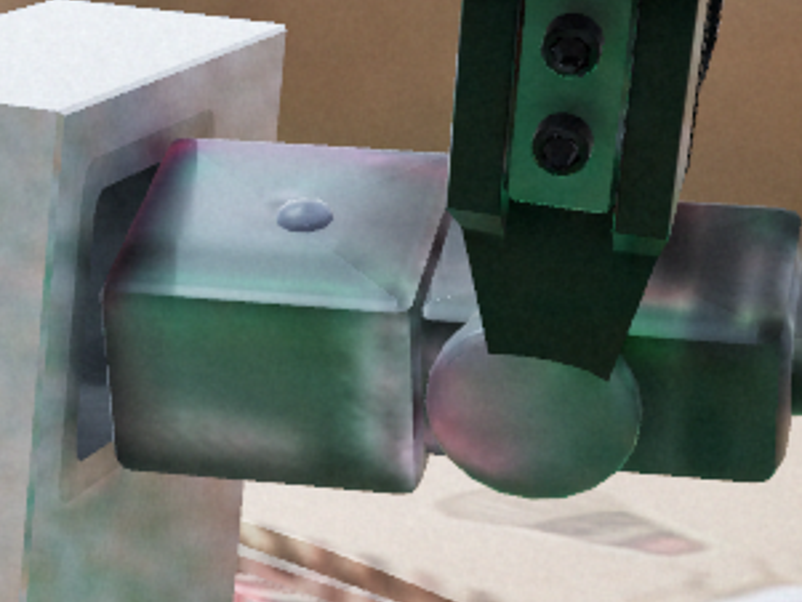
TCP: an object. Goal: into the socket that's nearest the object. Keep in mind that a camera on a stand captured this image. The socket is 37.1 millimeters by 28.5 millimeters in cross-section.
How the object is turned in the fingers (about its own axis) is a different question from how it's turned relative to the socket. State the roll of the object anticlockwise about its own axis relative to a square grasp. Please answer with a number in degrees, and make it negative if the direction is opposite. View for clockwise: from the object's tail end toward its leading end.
0
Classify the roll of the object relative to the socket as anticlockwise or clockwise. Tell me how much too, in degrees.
22 degrees anticlockwise
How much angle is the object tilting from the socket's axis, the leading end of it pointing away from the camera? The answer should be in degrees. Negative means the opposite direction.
-2
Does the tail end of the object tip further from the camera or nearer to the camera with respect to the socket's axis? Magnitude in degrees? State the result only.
2 degrees further
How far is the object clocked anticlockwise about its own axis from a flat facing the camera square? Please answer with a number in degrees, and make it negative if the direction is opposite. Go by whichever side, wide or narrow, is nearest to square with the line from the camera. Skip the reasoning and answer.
+34
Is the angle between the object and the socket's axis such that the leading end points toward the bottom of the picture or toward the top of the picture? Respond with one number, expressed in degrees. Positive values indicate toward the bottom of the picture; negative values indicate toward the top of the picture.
+4
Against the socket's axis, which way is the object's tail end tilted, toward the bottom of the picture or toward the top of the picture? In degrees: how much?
4 degrees up
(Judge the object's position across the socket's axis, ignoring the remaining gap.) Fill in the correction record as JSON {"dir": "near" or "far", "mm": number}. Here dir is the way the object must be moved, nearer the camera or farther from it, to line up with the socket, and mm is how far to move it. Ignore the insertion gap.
{"dir": "far", "mm": 5}
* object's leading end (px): (140, 299)
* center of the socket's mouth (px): (140, 298)
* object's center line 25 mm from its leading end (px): (376, 317)
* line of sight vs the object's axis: 76 degrees
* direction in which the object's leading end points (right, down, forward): [-0.95, -0.08, 0.29]
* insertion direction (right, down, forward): [-0.93, -0.14, 0.33]
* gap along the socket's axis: 1 mm
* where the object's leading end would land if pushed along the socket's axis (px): (128, 297)
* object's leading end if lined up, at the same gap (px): (152, 300)
